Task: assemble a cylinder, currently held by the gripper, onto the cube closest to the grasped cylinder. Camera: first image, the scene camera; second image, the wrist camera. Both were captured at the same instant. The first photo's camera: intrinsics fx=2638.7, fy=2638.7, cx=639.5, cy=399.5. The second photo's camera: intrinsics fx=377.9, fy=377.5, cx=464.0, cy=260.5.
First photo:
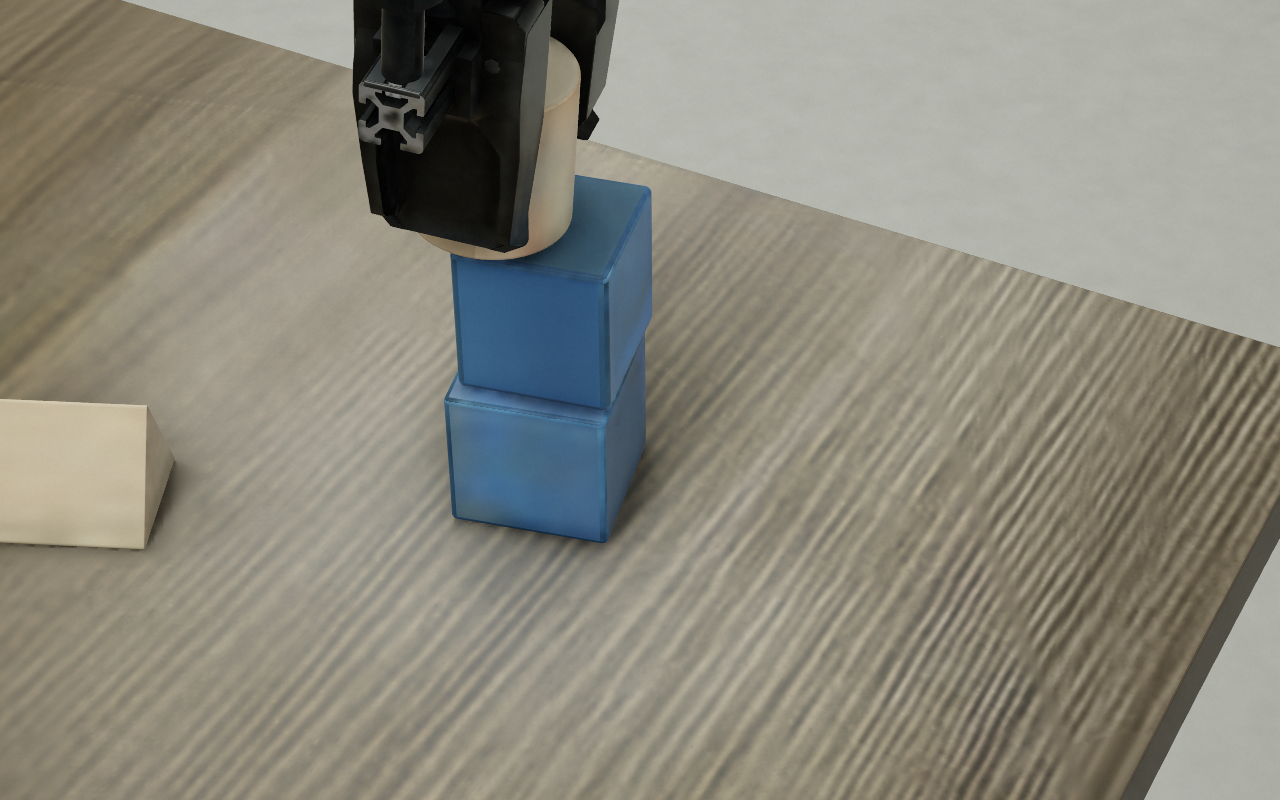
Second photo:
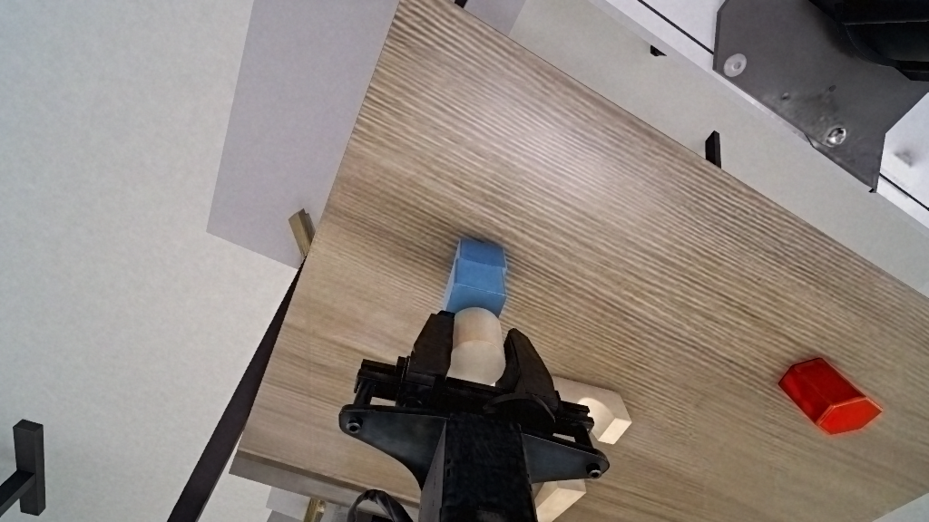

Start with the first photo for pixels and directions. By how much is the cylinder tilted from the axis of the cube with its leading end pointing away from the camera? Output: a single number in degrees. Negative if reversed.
1

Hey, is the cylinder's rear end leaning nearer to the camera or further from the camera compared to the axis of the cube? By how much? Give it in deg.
1 degree nearer

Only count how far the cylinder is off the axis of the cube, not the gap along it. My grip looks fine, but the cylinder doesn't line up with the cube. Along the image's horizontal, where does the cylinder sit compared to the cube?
To the left of it.

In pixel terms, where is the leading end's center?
(489,211)

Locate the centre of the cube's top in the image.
(552,218)

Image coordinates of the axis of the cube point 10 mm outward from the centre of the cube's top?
(550,171)

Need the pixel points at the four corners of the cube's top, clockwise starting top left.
(502,159), (654,184), (606,281), (446,253)

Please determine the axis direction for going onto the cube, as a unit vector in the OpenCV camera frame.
[0.01, 0.77, 0.64]

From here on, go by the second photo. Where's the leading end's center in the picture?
(474,329)

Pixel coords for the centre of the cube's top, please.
(473,311)

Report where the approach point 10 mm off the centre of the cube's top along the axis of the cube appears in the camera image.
(473,322)

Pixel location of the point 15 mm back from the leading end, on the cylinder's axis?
(475,346)

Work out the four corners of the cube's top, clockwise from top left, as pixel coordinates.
(454,283), (508,296), (491,337), (440,325)

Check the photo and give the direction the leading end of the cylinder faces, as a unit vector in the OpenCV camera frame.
[0.00, -0.42, 0.91]

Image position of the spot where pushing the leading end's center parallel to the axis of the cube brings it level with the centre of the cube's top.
(474,327)

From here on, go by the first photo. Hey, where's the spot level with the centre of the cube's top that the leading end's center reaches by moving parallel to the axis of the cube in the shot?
(490,220)

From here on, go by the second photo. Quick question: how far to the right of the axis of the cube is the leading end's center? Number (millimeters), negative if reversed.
0.2

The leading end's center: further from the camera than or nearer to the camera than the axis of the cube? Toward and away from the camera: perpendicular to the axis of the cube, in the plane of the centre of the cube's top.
Further

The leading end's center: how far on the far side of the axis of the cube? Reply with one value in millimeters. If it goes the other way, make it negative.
10.9
